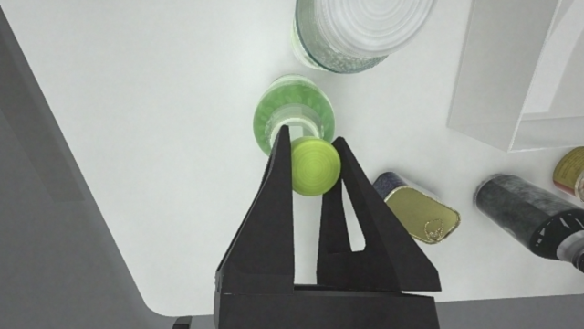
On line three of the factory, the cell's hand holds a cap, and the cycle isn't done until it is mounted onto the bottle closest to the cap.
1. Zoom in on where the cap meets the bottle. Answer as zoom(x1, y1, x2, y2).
zoom(240, 100, 350, 210)
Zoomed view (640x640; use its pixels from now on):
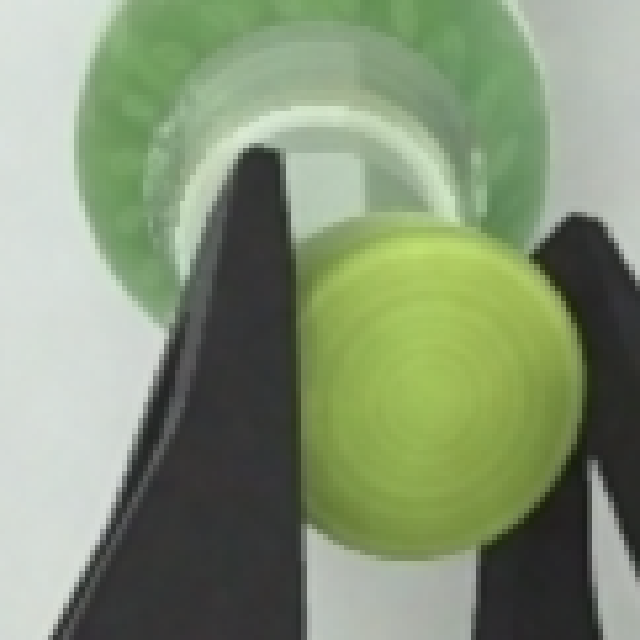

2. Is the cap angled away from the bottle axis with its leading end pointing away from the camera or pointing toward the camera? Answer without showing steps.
away

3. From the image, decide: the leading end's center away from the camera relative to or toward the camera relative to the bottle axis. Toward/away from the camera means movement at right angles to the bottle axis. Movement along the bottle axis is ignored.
away

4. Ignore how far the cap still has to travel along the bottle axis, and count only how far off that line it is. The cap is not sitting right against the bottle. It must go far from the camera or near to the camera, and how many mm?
Near to the camera, by 6.4 mm.

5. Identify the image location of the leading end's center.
(390, 373)

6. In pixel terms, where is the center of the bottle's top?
(319, 280)

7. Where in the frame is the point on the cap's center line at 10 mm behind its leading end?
(422, 396)

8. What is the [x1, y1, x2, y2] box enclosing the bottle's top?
[189, 151, 447, 398]

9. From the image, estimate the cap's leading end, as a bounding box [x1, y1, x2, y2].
[229, 210, 542, 528]

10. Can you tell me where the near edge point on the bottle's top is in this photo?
(299, 152)

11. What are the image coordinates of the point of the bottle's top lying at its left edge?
(189, 299)

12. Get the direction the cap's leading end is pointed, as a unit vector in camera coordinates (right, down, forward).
[-0.21, -0.21, 0.95]

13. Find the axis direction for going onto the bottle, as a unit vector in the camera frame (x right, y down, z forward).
[-0.02, -0.41, 0.91]

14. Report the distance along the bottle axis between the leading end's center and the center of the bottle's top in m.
0.0102 m

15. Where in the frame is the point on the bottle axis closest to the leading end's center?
(322, 318)

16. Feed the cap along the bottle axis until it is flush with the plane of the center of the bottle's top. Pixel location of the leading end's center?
(382, 331)

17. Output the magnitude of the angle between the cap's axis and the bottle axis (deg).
16

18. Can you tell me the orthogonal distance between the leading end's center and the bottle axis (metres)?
0.0084
